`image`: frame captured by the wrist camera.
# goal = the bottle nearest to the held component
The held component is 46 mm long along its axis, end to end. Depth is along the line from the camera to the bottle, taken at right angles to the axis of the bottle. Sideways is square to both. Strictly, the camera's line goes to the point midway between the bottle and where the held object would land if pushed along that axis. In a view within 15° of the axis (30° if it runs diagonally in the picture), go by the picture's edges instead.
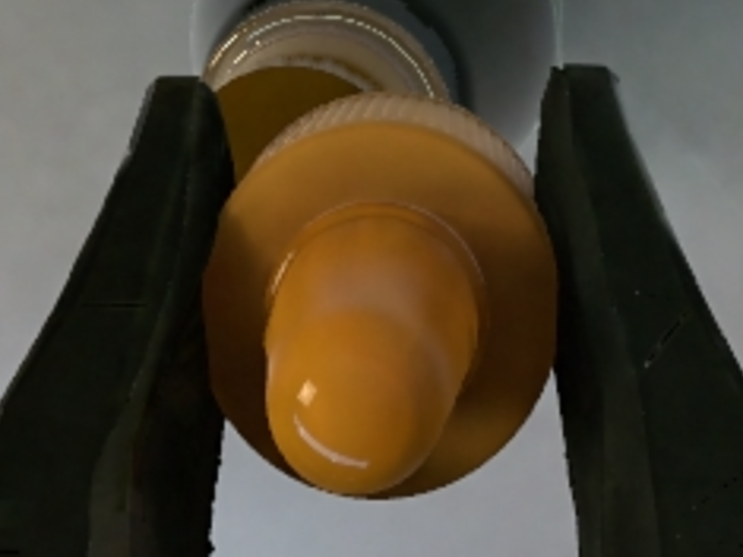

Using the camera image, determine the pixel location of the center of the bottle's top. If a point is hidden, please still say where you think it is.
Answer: [291, 184]
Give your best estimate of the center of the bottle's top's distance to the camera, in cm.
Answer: 15.5 cm
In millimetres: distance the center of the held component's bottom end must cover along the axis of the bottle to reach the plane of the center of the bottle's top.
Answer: 14.4 mm
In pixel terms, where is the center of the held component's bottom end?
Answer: [389, 258]
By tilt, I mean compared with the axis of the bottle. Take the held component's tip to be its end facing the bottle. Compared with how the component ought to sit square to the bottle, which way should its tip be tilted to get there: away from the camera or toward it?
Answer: Toward it
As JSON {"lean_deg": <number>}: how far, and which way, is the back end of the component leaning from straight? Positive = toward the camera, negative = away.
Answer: {"lean_deg": 10.3}
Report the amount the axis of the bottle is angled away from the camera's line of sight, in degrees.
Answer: 21.5
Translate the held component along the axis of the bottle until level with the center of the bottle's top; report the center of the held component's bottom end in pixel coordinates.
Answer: [406, 204]
